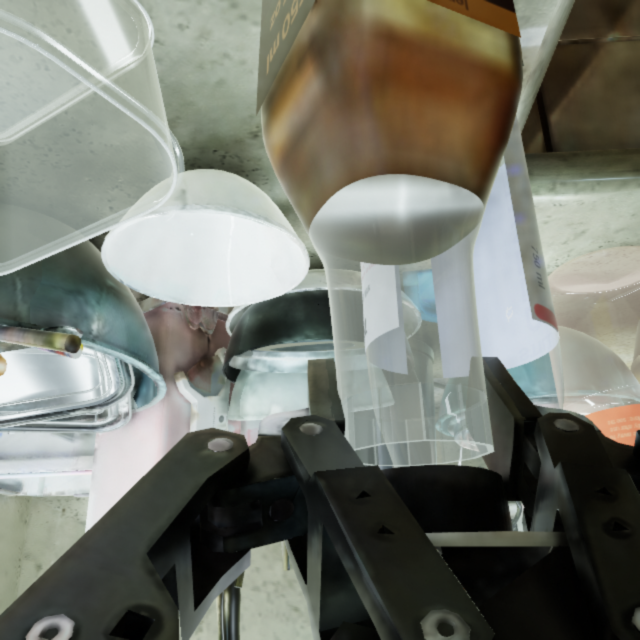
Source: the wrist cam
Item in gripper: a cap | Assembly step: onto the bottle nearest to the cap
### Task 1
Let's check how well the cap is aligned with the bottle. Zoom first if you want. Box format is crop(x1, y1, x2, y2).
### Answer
crop(290, 330, 570, 610)
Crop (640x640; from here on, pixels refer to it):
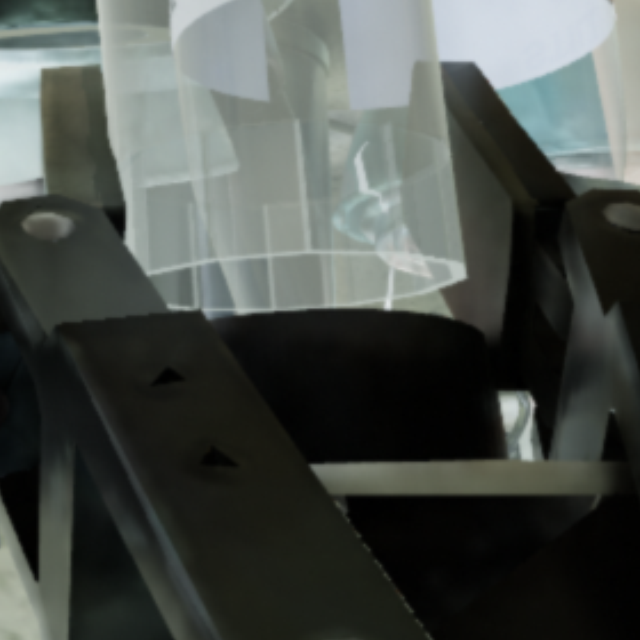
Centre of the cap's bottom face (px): (291, 357)
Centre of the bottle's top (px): (288, 284)
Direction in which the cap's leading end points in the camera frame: [-0.03, -0.88, 0.47]
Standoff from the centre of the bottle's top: 5.9 mm
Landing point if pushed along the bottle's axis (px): (286, 301)

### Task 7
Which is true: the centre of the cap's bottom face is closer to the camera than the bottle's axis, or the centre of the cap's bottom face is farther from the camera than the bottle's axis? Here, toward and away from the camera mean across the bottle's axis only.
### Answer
Farther

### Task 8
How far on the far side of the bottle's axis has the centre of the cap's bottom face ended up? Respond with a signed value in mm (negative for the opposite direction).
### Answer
+10.8

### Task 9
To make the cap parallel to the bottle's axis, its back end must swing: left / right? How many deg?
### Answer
Left, 0.8 degrees

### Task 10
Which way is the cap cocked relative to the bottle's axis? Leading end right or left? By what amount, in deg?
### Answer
Left, 0.8 degrees

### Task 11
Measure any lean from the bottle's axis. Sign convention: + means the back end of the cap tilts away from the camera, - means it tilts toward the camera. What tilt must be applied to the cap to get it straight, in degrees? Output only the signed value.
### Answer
+5.7

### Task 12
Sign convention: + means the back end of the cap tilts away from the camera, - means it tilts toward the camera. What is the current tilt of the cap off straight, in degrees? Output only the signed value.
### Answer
-5.7
